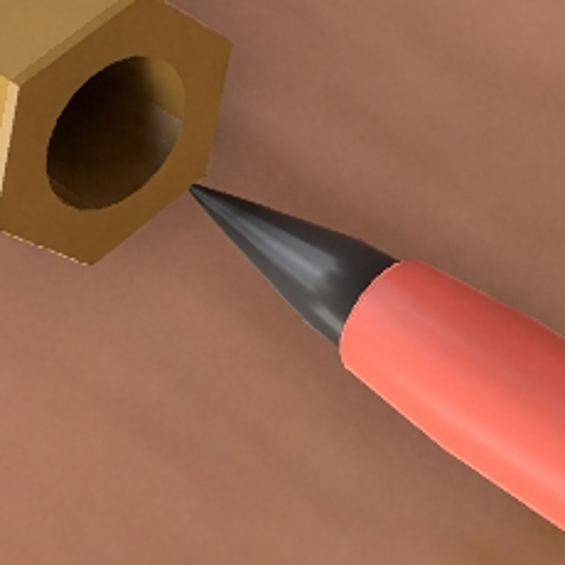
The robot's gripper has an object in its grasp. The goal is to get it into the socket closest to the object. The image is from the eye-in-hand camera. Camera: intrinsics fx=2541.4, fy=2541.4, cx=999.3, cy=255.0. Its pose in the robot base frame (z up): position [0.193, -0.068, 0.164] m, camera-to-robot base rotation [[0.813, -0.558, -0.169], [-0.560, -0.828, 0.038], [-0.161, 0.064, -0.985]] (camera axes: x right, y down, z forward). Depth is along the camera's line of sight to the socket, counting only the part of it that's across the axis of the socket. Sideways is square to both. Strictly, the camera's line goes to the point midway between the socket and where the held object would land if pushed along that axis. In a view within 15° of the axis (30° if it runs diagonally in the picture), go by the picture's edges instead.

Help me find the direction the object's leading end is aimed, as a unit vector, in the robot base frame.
[-0.42, 0.90, -0.08]

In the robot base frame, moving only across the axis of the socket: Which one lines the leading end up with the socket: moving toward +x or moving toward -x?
+x

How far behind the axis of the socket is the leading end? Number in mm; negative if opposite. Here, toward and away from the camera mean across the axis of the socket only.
5

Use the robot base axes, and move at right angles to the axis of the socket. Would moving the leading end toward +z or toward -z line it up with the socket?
+z

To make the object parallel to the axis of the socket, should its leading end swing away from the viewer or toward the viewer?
Away

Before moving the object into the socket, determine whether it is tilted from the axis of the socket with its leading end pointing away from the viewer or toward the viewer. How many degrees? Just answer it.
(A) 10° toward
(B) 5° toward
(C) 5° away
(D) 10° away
A

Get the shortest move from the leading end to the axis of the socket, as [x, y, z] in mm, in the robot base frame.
[0.9, 1.8, 4.3]

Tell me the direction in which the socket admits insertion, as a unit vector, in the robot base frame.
[-0.46, 0.85, -0.25]

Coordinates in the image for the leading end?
(192, 187)

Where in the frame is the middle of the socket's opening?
(117, 133)

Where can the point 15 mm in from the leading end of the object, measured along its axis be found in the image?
(397, 322)

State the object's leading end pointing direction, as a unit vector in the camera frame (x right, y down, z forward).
[-0.84, -0.52, 0.19]

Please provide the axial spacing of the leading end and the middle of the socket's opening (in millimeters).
3

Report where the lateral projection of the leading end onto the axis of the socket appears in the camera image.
(151, 155)

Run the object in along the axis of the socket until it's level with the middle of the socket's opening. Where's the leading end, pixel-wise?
(159, 166)
